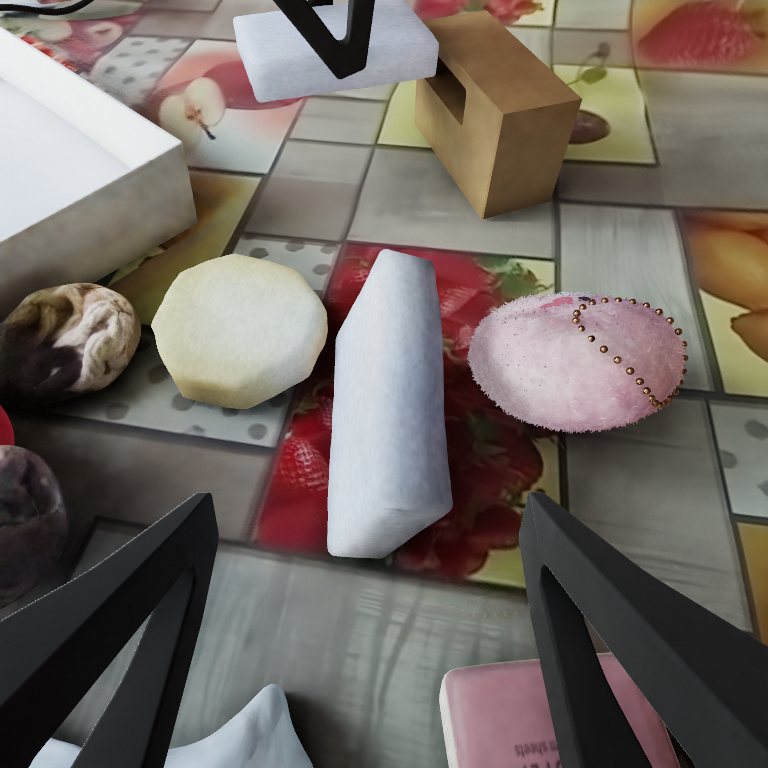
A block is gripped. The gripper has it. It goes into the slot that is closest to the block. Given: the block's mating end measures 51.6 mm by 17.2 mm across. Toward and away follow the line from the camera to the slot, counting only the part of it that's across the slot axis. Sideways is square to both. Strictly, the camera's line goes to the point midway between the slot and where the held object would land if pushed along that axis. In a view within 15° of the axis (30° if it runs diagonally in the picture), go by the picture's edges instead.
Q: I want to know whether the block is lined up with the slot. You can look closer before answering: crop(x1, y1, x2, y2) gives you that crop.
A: crop(190, 0, 530, 340)
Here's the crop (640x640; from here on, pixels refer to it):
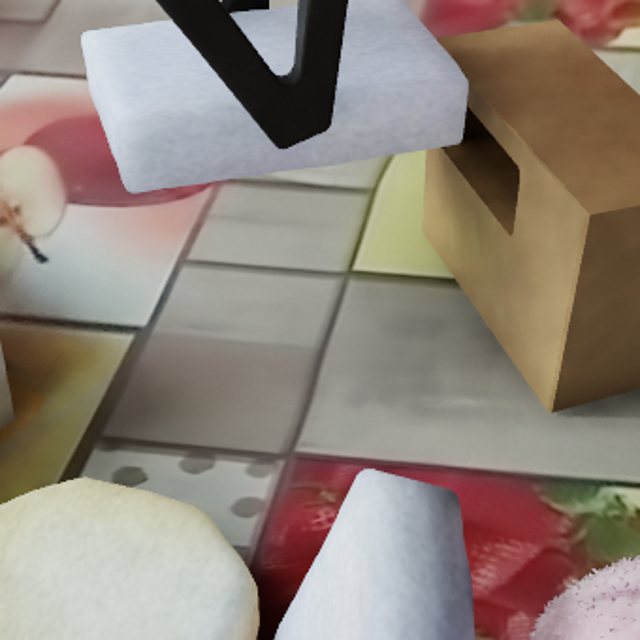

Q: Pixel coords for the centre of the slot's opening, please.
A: (477, 156)

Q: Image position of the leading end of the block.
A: (433, 66)

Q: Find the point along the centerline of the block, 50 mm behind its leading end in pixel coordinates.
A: (253, 90)

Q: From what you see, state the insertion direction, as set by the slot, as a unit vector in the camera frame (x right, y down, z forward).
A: [0.94, -0.27, 0.19]

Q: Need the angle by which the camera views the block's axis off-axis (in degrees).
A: 69°

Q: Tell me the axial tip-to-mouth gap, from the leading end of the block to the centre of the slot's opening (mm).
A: 6 mm

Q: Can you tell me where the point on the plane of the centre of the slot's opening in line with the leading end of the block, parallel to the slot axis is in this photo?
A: (454, 63)

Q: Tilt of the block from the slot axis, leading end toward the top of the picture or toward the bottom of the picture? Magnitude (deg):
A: down, 1°

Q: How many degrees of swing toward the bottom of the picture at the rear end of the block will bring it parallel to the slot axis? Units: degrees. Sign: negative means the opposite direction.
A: 1

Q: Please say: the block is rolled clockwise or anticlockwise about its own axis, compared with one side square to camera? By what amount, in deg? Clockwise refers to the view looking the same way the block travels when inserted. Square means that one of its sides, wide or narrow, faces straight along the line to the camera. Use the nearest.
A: clockwise, 25°

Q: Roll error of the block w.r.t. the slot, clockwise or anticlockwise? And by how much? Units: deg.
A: clockwise, 2°

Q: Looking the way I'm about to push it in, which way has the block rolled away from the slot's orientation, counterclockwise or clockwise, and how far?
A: Clockwise, 2°.
